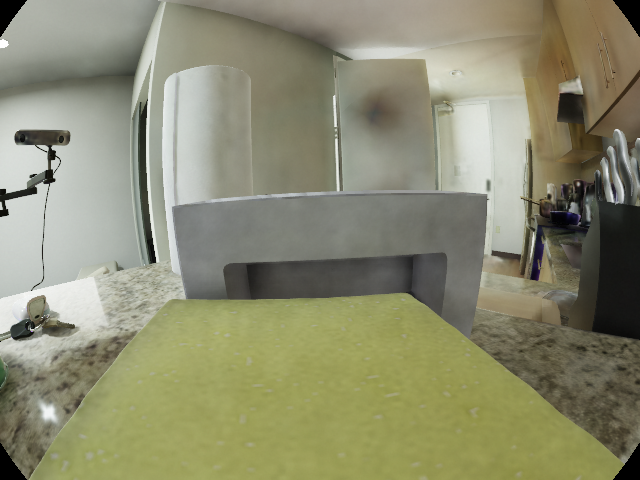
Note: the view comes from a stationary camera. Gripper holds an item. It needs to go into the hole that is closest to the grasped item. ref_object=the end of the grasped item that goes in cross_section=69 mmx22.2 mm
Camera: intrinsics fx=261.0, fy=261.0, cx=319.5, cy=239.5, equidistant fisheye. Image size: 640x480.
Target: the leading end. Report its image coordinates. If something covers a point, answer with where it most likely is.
(290, 331)
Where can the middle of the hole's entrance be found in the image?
(341, 298)
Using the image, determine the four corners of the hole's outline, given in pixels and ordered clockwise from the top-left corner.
(222, 263), (448, 250), (440, 321), (235, 338)
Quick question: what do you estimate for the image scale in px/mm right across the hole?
3.1
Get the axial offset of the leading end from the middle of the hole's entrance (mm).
12.9 mm
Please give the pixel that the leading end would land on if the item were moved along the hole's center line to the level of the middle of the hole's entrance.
(292, 310)
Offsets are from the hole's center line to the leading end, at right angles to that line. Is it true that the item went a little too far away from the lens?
Yes
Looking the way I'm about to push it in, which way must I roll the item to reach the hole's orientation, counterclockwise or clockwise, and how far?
Counterclockwise, 3°.
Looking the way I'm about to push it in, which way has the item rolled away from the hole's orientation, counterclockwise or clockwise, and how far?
Clockwise, 3°.
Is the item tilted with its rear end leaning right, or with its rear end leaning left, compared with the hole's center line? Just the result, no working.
right
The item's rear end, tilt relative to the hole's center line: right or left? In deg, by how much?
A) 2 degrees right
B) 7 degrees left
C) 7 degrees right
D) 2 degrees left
C
